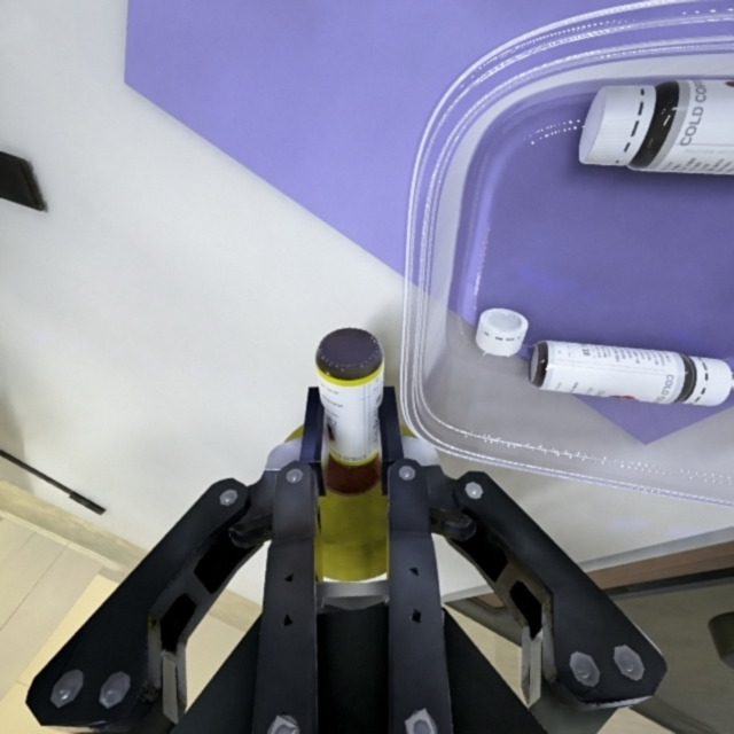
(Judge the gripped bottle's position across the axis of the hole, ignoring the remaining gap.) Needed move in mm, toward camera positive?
2.2 mm

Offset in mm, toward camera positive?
-2.2 mm

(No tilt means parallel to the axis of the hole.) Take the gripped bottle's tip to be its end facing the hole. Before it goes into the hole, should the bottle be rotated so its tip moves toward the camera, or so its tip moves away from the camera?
It should be rotated so its tip moves toward the camera.

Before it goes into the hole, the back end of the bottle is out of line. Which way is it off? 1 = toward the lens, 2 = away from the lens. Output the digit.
1

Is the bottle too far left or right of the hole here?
right

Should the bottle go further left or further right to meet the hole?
left

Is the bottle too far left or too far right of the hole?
right
